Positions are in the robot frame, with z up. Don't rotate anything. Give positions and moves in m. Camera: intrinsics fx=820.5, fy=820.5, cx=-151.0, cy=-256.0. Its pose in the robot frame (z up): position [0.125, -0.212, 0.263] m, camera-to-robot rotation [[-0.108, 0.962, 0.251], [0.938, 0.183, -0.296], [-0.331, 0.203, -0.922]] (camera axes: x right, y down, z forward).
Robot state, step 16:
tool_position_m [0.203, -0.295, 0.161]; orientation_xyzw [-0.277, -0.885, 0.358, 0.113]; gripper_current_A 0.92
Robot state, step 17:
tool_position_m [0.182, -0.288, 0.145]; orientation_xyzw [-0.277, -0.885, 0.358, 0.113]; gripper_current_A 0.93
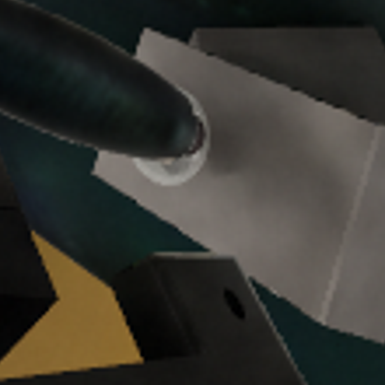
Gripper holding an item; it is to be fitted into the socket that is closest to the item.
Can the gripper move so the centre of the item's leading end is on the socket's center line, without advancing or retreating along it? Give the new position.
[0.188, -0.298, 0.138]
